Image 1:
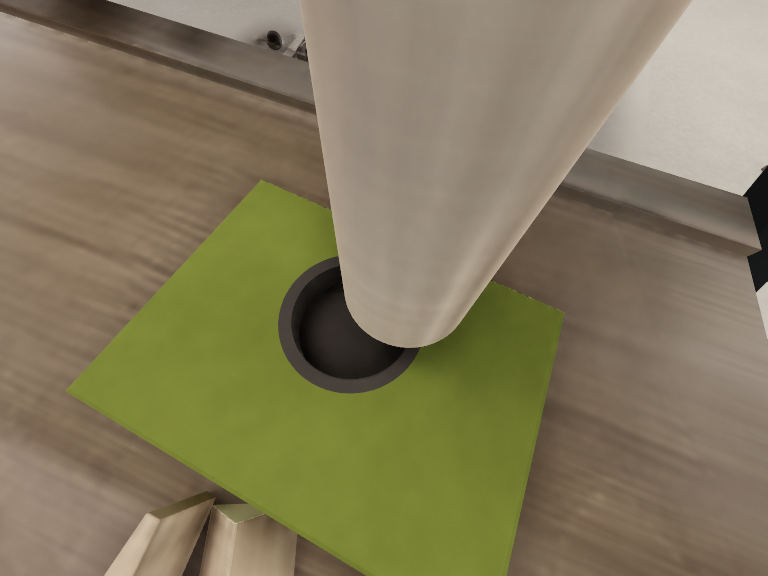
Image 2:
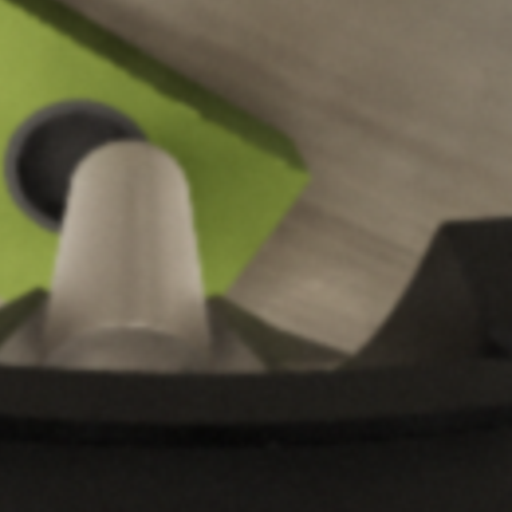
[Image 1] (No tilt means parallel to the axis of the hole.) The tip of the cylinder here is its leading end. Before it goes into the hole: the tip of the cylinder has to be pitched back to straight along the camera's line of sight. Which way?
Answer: Away from the lens
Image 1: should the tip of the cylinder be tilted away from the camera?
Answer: yes
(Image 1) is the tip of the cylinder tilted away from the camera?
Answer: no
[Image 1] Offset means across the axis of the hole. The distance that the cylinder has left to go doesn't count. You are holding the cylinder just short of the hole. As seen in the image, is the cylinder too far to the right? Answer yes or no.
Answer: Yes
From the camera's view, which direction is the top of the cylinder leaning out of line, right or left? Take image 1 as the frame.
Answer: Left
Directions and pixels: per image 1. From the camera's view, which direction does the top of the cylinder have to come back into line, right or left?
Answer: Right
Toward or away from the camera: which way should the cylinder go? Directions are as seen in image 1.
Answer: Toward the camera
